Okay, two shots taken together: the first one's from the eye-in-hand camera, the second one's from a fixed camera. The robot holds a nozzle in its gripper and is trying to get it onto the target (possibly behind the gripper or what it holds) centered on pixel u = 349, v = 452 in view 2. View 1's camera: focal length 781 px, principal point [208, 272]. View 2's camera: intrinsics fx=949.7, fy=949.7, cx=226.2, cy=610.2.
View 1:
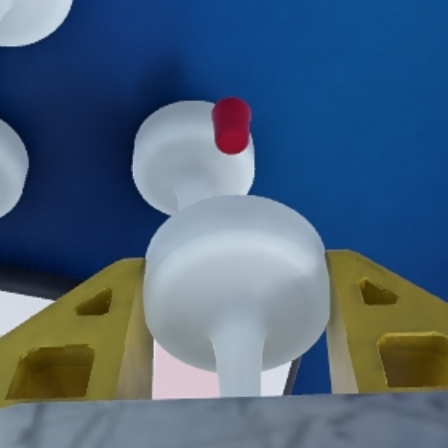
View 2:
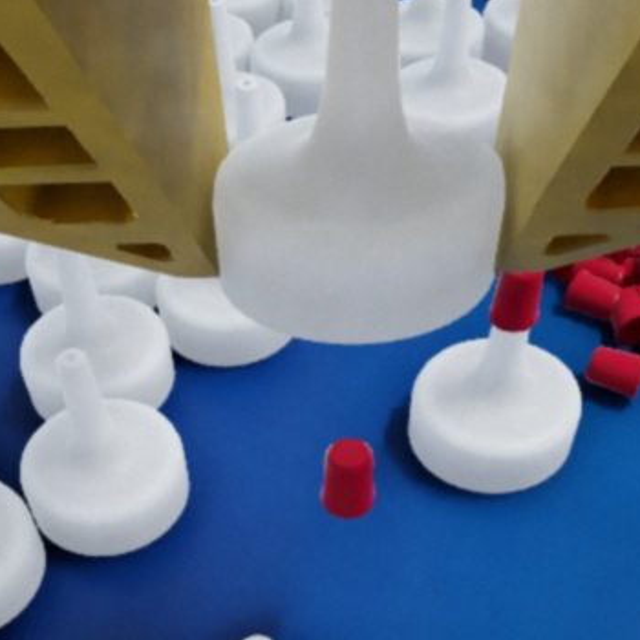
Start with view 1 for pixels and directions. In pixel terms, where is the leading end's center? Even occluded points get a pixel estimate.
[235, 269]

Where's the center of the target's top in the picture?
[232, 143]

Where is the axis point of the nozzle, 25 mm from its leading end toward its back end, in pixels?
[239, 373]

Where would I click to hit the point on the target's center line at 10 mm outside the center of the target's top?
[233, 175]

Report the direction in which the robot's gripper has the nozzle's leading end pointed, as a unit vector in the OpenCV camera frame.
[0.00, -0.63, 0.77]

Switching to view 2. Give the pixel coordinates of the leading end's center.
[354, 265]

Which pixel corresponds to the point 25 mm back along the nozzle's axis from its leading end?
[363, 26]

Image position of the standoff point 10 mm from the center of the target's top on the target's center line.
[350, 403]

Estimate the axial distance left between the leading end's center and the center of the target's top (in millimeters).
34.0 mm

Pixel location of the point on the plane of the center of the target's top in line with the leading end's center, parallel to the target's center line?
[348, 460]

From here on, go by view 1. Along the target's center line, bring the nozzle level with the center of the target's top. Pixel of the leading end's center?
[231, 149]

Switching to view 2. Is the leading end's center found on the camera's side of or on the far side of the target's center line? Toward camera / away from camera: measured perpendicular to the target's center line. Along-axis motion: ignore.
camera's side

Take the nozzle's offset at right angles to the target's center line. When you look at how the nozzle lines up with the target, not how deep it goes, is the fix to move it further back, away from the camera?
Yes

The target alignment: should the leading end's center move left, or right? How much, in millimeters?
right, 0.1 mm

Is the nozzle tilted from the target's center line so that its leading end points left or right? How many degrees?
0°

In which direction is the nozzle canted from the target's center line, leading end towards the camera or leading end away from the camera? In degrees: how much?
towards, 8°

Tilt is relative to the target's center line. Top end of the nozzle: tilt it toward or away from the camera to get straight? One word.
toward
